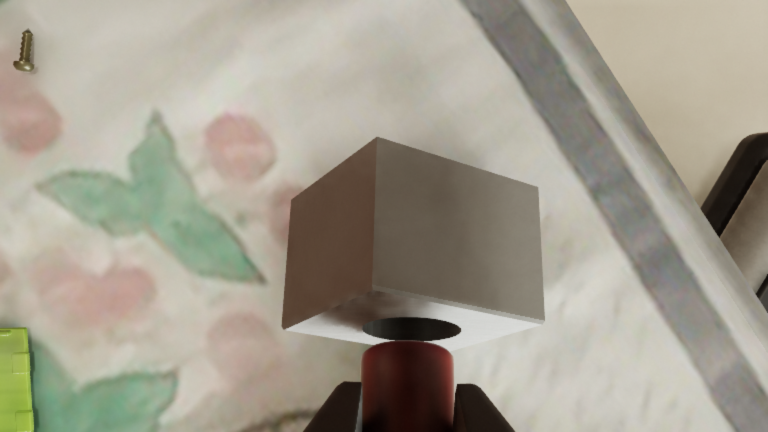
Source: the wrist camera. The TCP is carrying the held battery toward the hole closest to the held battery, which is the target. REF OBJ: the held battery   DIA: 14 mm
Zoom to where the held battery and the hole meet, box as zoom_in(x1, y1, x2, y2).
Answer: zoom_in(350, 252, 530, 432)
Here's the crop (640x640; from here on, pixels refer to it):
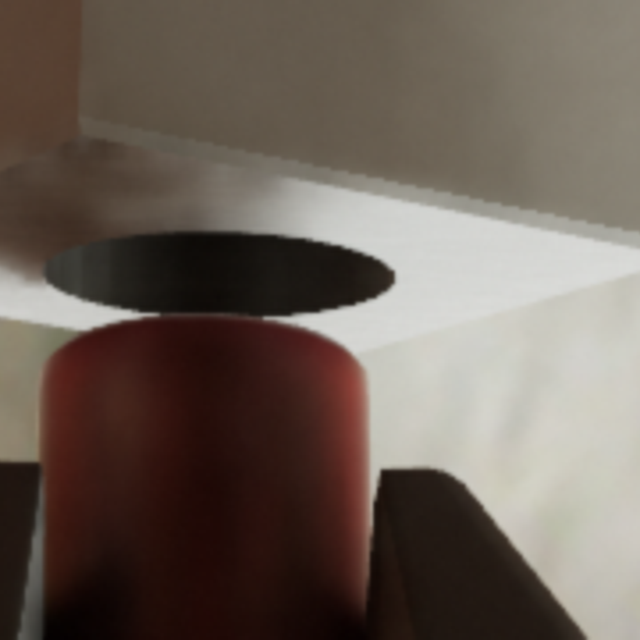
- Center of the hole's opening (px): (218, 277)
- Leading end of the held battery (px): (204, 337)
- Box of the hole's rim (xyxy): [42, 231, 395, 318]
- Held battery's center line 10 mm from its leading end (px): (202, 569)
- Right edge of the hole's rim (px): (396, 280)
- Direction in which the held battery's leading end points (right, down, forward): [0.02, -0.88, 0.47]
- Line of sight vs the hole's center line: 76°
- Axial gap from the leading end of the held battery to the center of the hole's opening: 3 mm
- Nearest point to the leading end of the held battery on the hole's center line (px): (217, 345)
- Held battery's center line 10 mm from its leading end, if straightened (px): (200, 574)
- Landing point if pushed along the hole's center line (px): (205, 268)
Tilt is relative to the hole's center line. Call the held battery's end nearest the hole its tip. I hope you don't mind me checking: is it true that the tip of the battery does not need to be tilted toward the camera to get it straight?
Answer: No
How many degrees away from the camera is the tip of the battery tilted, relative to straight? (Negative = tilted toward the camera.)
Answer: 6°
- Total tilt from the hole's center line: 6°
